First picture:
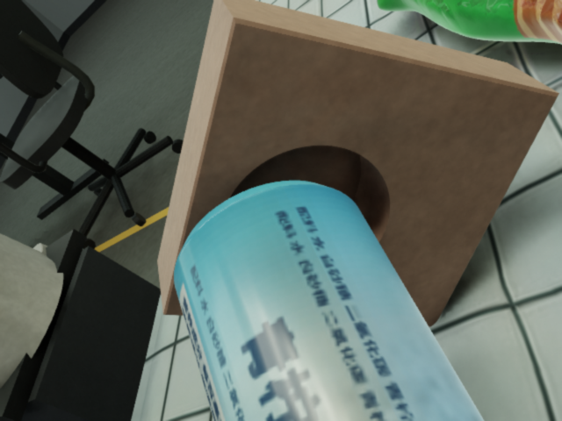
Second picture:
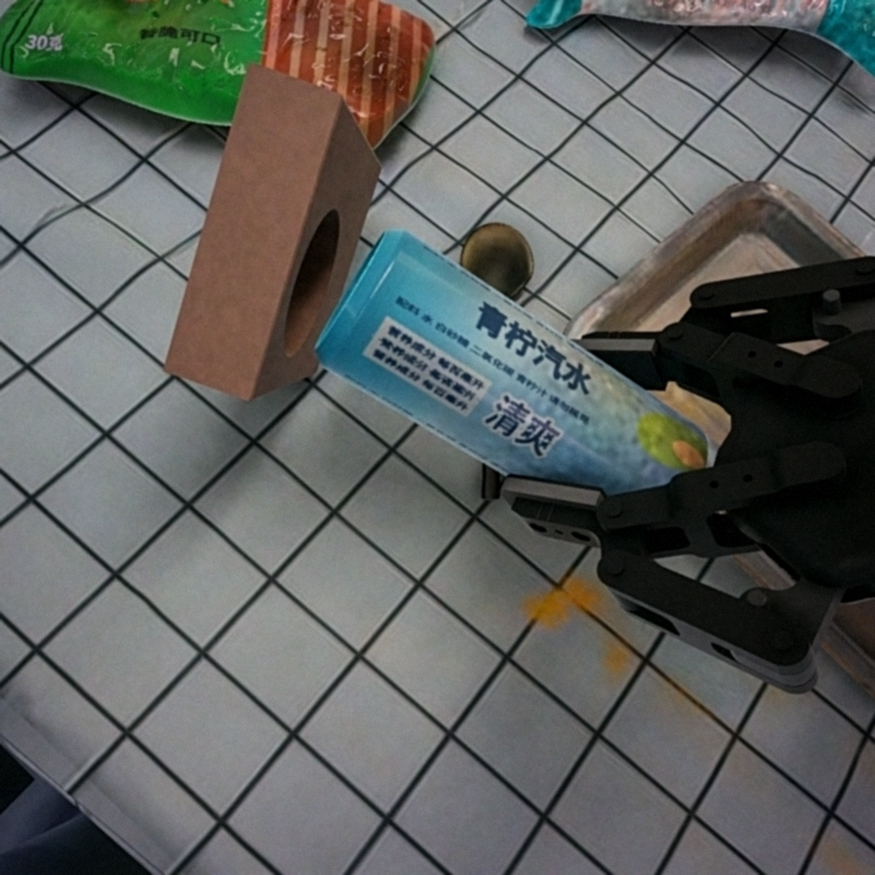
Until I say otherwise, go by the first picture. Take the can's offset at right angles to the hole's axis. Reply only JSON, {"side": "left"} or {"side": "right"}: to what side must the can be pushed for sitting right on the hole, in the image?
{"side": "right"}

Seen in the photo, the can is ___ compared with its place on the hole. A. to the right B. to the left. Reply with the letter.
B

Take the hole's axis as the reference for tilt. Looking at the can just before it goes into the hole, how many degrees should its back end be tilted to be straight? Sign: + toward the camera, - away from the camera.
+17°

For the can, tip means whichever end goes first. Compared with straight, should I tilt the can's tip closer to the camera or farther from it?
Farther from the camera.

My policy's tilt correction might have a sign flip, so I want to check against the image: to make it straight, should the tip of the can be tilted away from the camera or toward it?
The tip should be tilted away from the camera.

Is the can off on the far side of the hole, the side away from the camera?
No

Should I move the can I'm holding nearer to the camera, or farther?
I should move it farther.

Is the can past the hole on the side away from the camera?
No
